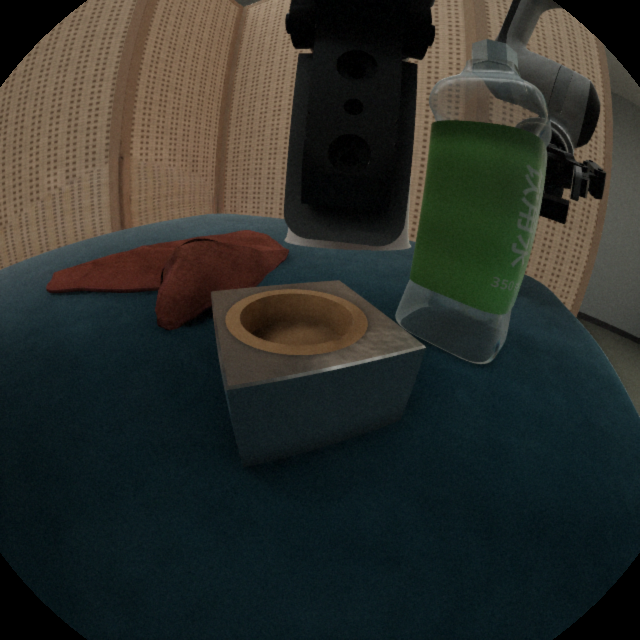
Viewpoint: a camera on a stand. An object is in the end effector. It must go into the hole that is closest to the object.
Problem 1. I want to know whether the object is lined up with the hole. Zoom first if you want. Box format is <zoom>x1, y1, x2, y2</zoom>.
<zoom>170, 160, 500, 490</zoom>
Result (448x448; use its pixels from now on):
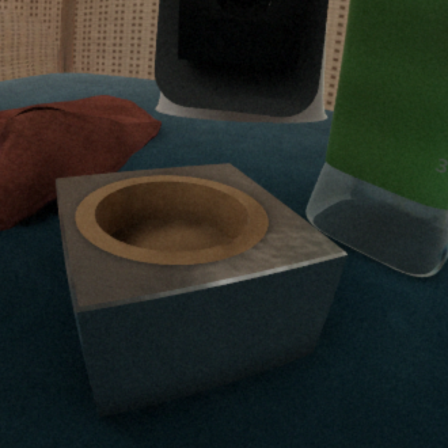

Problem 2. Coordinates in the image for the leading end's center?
(242, 108)

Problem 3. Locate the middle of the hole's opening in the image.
(172, 210)

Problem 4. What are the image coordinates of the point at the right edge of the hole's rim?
(249, 216)

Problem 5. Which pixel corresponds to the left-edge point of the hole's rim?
(97, 204)

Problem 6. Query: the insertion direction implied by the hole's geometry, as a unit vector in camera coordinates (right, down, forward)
[-0.08, 0.88, 0.46]

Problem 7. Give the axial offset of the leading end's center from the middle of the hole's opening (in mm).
24 mm

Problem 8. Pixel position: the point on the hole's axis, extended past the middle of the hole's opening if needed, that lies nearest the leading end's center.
(178, 102)

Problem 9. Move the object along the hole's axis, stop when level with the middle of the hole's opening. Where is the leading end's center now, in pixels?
(229, 217)

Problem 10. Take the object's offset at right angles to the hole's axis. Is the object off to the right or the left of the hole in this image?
The right

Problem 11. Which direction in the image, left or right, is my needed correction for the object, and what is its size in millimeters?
Left, 12 mm

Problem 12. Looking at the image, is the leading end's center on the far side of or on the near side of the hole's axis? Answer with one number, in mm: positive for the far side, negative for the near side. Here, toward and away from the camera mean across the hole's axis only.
-1

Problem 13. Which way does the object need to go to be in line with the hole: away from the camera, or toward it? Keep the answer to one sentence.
It needs to go away from the camera.

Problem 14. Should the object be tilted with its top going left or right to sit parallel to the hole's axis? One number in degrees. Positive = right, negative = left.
4

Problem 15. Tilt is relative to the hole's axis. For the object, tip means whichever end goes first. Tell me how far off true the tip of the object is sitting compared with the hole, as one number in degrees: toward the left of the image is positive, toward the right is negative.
-4°

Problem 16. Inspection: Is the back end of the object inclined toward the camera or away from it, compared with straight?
The back end is inclined 3° away from the camera.

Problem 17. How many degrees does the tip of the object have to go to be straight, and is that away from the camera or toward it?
3°, away from the camera

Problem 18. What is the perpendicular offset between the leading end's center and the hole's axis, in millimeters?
12 mm
